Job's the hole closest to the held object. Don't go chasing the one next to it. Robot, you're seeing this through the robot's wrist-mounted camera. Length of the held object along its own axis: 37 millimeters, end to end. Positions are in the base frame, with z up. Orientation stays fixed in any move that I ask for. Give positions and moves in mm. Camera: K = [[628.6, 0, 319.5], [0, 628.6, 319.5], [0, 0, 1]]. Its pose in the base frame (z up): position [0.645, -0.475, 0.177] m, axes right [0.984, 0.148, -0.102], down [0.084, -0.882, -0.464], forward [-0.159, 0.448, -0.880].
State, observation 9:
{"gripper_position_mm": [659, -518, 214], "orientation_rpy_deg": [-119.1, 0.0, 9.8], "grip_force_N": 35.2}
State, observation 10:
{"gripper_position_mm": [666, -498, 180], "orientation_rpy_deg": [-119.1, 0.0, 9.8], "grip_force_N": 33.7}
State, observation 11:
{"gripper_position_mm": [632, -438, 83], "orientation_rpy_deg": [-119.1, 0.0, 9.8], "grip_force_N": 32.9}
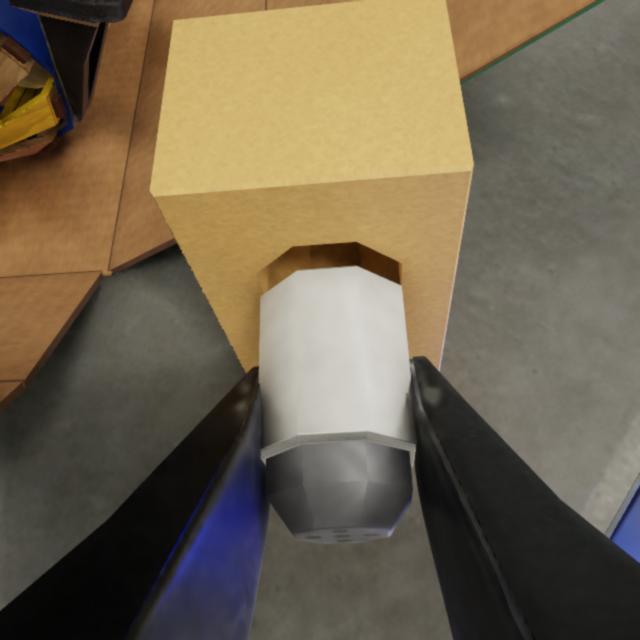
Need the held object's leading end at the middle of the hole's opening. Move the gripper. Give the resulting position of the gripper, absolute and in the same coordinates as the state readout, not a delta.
[631, -435, 85]

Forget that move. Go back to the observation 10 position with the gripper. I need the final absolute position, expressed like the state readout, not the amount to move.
[666, -498, 180]
